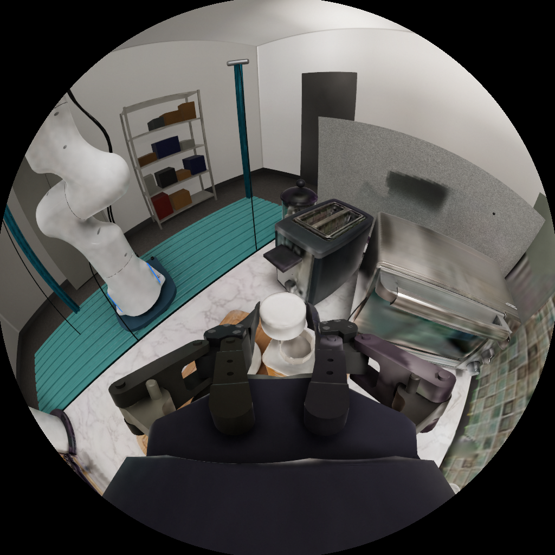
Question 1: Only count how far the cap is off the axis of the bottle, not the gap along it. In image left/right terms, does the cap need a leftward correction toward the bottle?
No
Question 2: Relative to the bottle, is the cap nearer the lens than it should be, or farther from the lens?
Farther
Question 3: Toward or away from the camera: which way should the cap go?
Toward the camera
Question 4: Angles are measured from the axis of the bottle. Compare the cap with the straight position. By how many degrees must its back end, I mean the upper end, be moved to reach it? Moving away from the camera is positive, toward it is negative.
-7°
